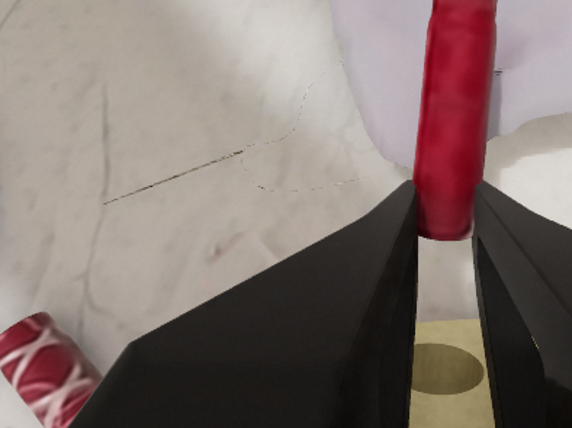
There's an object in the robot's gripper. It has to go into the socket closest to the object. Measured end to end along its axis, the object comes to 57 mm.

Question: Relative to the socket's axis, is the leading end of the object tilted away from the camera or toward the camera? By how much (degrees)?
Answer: 3° away

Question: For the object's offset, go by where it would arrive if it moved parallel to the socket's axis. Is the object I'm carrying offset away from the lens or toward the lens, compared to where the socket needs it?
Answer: It's offset toward the lens.

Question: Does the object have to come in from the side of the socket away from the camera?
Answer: No
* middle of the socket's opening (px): (436, 366)
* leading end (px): (442, 231)
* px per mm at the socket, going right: 4.3

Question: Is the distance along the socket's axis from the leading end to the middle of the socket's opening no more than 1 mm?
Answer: no
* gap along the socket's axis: 31.9 mm
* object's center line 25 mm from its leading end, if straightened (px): (452, 125)
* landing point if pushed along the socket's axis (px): (428, 369)
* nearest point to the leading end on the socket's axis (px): (450, 230)
